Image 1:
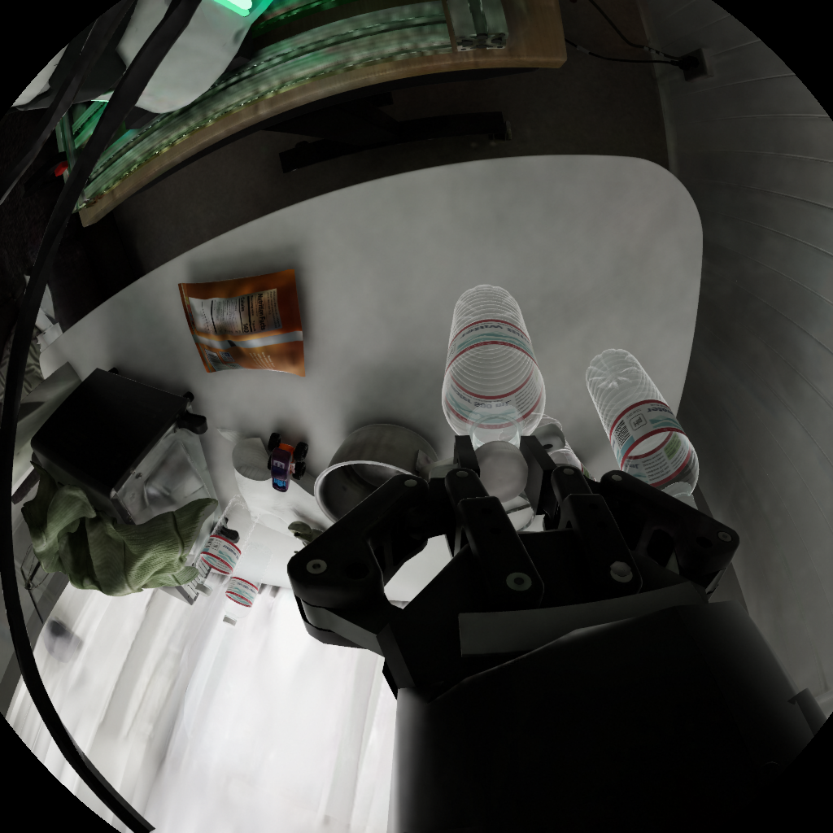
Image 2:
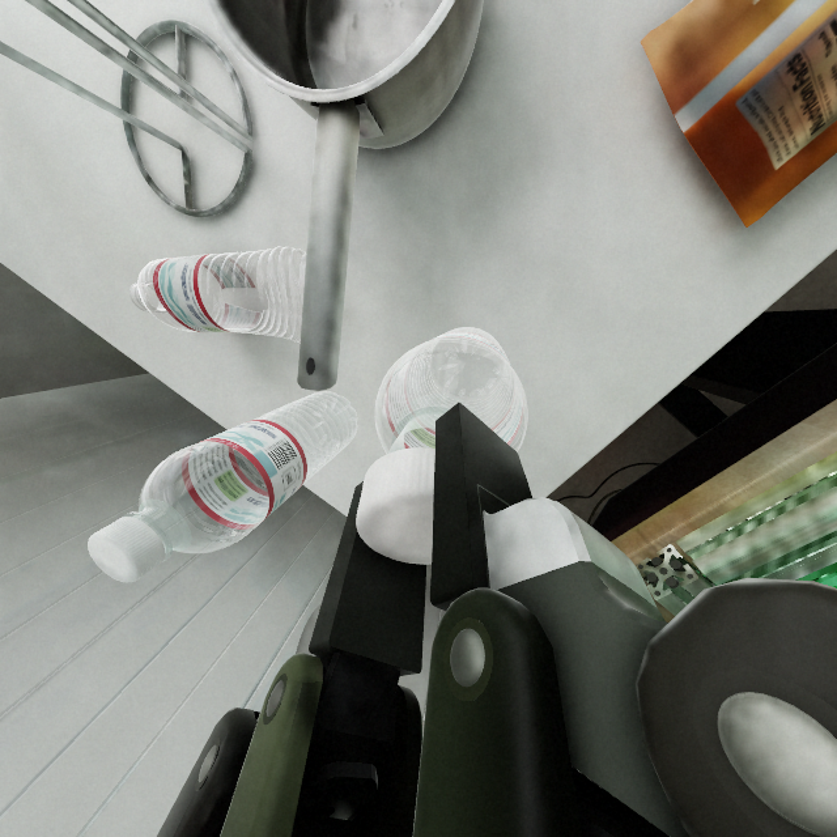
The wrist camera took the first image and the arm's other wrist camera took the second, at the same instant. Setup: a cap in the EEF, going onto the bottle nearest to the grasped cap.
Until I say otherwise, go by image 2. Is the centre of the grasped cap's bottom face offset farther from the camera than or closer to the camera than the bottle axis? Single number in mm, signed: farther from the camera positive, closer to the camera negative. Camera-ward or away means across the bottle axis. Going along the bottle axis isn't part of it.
-1

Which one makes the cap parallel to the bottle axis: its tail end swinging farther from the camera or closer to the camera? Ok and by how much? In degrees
15° closer

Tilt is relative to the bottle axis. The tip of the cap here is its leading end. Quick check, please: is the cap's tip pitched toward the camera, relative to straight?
Yes

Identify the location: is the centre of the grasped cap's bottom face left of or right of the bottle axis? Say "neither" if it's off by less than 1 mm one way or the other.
neither

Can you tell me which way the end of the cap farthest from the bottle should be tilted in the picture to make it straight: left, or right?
Left

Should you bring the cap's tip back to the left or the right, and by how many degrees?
The right, 14°
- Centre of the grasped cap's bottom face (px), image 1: (496, 467)
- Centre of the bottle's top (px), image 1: (495, 437)
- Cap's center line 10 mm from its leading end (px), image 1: (499, 477)
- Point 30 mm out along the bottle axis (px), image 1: (497, 480)
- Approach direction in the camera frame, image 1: [0.14, -0.61, 0.78]
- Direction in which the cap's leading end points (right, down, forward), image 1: [0.03, -0.31, 0.95]
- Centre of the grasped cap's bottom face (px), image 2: (422, 490)
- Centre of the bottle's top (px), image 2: (435, 451)
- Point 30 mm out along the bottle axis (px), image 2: (412, 512)
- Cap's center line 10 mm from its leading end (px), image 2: (420, 529)
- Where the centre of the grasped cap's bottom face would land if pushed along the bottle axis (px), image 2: (437, 450)
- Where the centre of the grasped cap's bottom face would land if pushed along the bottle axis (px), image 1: (494, 436)
